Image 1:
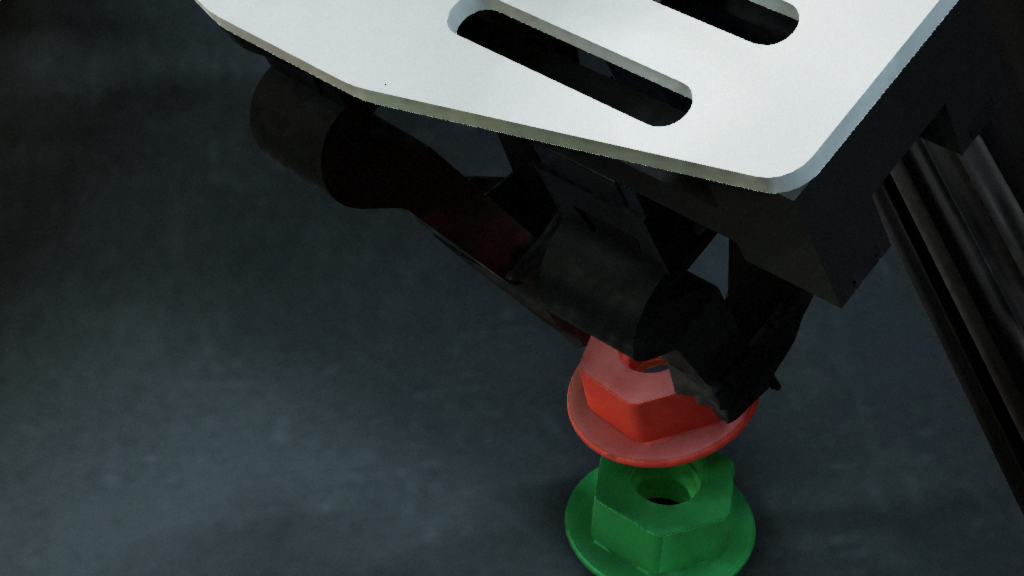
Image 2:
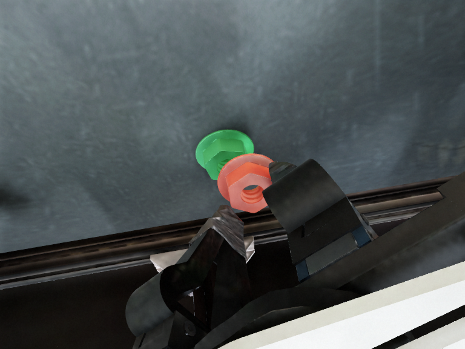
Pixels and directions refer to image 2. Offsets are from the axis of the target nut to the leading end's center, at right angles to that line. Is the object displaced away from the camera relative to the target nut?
Yes
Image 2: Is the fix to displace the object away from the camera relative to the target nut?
No
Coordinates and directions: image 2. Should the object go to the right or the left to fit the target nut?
It should go to the left.
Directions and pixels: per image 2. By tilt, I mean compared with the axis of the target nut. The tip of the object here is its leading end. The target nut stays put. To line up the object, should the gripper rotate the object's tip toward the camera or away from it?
Rotate the tip 13.5° toward the camera.
